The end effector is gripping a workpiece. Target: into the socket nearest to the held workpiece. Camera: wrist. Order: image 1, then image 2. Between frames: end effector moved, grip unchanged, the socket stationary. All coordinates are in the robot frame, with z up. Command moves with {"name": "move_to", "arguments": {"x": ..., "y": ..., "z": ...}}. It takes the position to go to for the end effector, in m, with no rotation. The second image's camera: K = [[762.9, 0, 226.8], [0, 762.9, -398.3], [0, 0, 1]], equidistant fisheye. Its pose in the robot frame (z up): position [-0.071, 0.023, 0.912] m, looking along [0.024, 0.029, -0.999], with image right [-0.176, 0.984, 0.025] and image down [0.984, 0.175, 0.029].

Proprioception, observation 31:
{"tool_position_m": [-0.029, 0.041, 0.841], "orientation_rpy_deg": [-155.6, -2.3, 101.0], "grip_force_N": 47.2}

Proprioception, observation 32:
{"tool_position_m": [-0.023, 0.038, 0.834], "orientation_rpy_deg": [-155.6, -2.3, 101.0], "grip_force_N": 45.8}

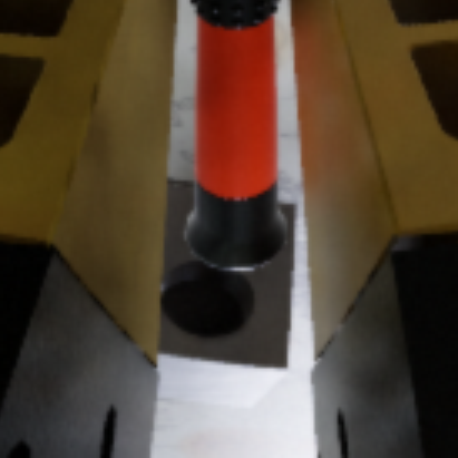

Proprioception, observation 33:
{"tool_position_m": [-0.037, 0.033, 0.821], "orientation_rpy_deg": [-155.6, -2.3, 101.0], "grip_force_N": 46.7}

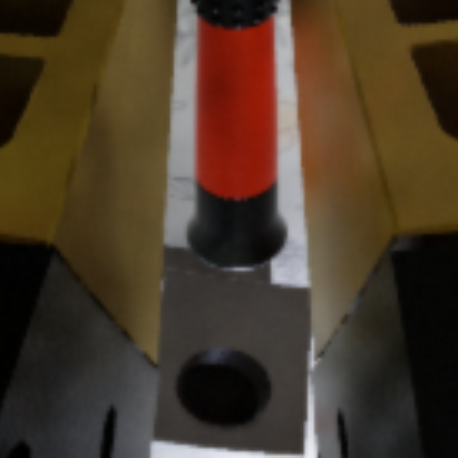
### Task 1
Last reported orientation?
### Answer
[-155.6, -2.3, 101.0]

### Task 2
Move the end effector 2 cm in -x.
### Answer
{"name": "move_to", "arguments": {"x": -0.057, "y": 0.033, "z": 0.821}}

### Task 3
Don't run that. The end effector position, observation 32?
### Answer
[-0.023, 0.038, 0.834]
